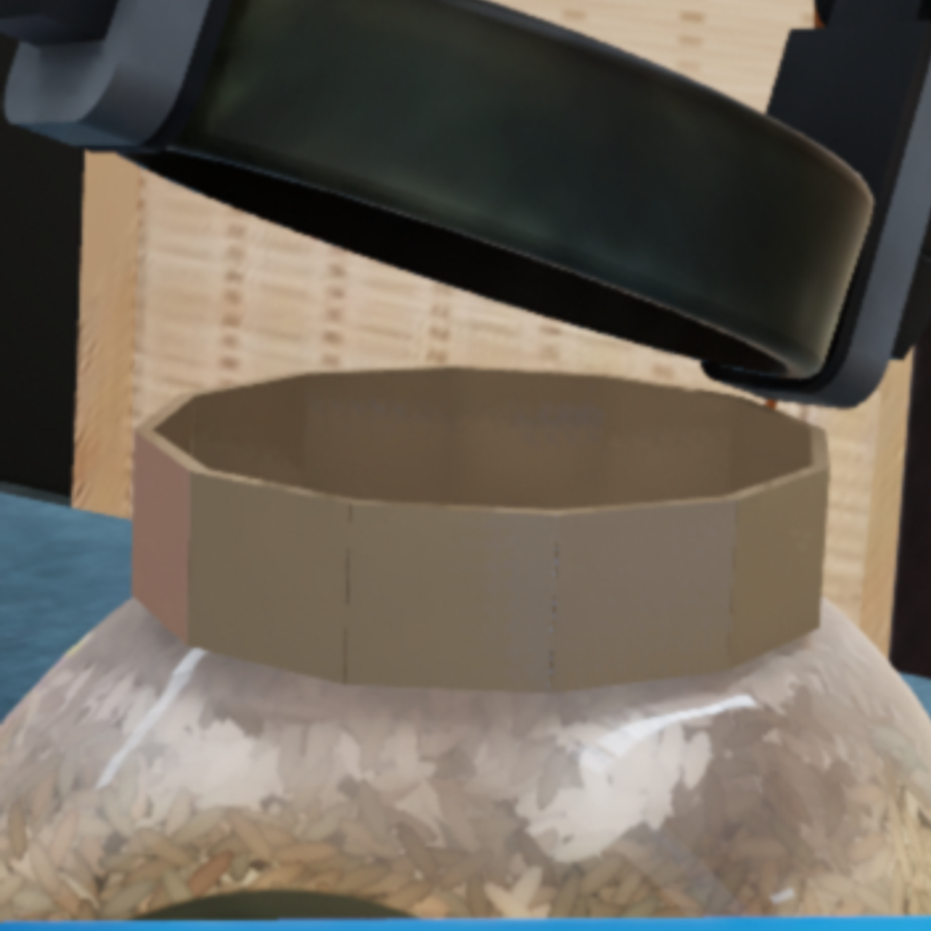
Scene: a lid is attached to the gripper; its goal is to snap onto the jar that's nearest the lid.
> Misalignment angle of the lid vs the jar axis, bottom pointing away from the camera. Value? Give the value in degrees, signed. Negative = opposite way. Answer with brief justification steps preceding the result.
If it were straight, the lid would be seen about 82° from end-on
It's seen about 94° from end-on
Its tail end leans 94 - 82 = 12° away from the camera, so its bottom points towards the camera
Final answer: -12
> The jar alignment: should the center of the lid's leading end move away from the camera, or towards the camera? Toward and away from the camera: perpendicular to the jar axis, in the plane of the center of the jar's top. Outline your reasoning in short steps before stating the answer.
Bottom at [464, 266], jar at [497, 429]
Gap along the axis ≈ 13.2 mm
Pushed straight on, it lands at [458, 411]
Its miss has a component of 16.7 px away from the camera
Scale that way ≈ 2.38 px/mm
Offset = 16.7 / 2.38 = 7.0 mm
Final answer: Towards
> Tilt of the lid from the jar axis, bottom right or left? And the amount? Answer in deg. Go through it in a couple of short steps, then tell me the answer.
Bottom at [464, 266]
10 mm back along its center line: [500, 160]
If it were straight, that would be at [468, 153]
The difference has a component of 32.2 px right
At about 11.61 px/mm, that's 32.2 / 11.61 = 2.8 mm
Its tail end leans asin(2.8 / 10) = 16° that way, so its bottom points left
Final answer: 16° left
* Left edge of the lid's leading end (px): [91, 142]
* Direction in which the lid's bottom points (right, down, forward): [-0.30, 0.95, -0.12]
